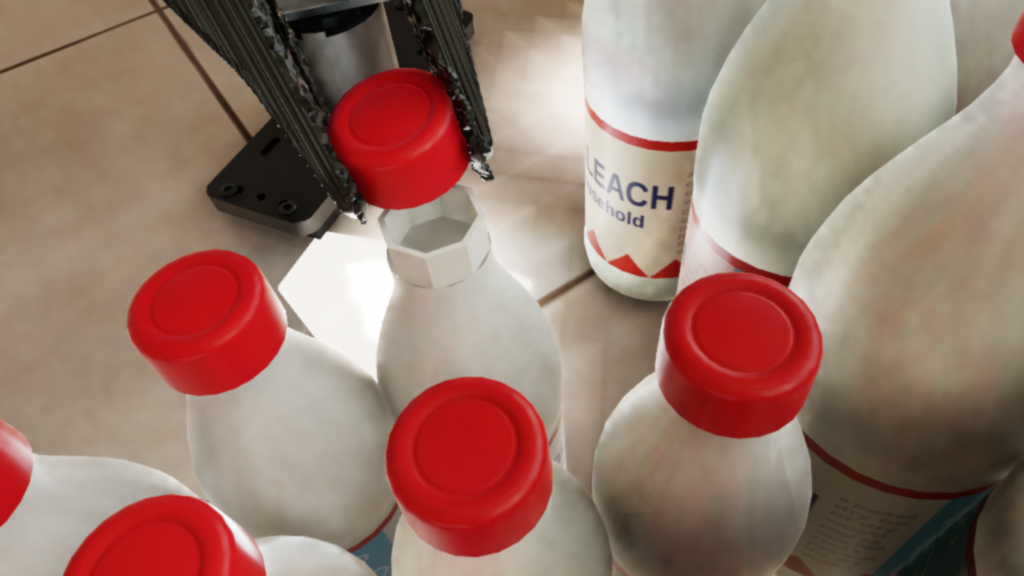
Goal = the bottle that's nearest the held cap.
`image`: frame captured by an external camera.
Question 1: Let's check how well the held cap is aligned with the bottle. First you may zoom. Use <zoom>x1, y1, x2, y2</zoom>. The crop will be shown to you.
<zoom>280, 40, 540, 300</zoom>
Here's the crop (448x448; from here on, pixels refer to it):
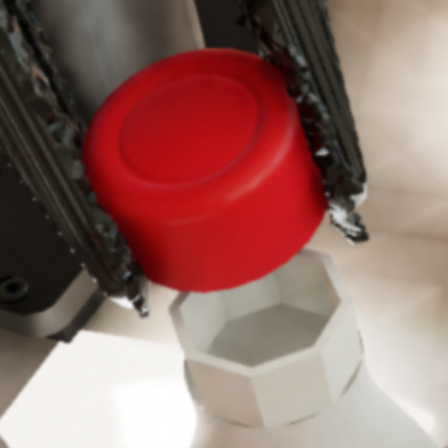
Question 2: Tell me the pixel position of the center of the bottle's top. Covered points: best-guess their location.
[259, 304]
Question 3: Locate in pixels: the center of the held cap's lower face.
[223, 202]
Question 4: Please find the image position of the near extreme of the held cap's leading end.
[245, 284]
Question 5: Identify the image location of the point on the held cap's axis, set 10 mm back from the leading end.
[198, 150]
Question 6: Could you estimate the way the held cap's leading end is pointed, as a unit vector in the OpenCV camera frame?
[0.19, 0.50, 0.85]
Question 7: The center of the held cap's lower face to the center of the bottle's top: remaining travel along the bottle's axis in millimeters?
5.5 mm
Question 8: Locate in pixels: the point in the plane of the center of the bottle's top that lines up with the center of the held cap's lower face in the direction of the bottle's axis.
[231, 233]
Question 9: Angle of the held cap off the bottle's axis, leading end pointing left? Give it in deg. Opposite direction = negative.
-8
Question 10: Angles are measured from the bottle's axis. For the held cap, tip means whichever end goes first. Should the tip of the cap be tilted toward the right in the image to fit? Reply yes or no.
no
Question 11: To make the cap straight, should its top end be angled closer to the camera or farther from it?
It should be angled farther from the camera.
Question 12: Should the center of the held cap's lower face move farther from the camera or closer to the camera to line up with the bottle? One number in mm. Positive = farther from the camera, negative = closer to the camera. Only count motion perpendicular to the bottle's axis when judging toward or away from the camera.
-14.5
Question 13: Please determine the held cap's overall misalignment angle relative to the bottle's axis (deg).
9°
